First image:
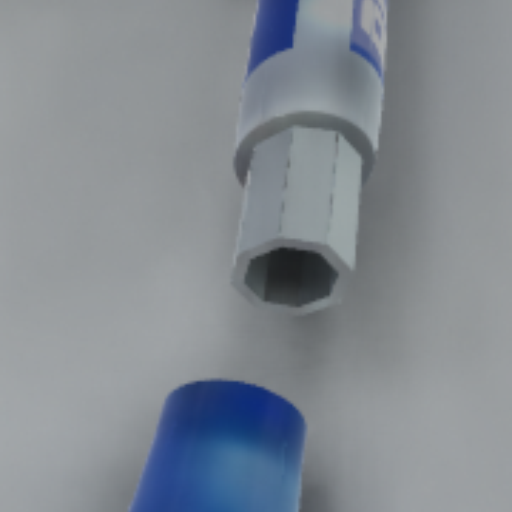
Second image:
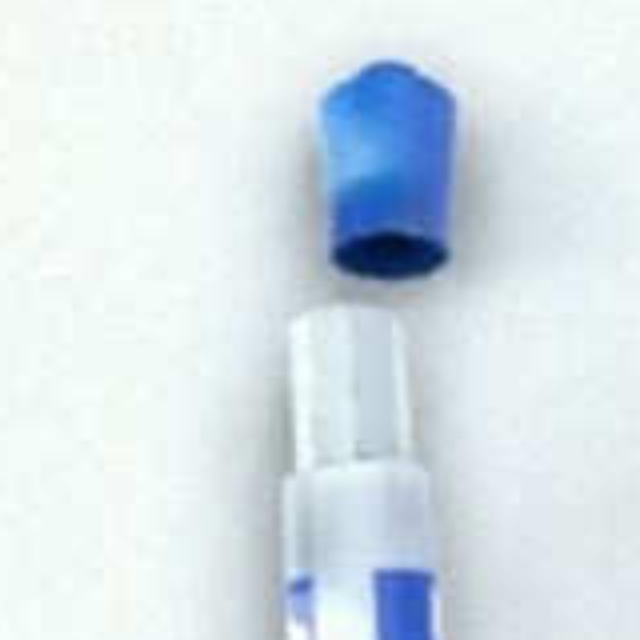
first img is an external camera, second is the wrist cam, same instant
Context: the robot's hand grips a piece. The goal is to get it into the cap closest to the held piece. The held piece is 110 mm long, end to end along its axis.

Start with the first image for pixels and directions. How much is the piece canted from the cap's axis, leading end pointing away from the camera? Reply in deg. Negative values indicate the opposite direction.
-1
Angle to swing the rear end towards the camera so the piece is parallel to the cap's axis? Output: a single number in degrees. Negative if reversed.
1
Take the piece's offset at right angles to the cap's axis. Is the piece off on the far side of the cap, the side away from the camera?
No
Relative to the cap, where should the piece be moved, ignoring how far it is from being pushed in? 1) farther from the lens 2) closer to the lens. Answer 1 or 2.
1
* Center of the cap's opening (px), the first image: x=232, y=421
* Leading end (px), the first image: x=289, y=278
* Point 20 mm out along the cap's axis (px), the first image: x=260, y=289
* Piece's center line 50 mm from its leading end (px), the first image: x=320, y=12
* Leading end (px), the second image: x=346, y=324
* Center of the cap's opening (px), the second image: x=389, y=256
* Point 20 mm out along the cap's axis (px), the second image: x=390, y=400
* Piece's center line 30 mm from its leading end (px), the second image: x=360, y=574
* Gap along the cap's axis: 13.4 mm
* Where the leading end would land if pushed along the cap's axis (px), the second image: x=347, y=224
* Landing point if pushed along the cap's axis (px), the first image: x=271, y=374
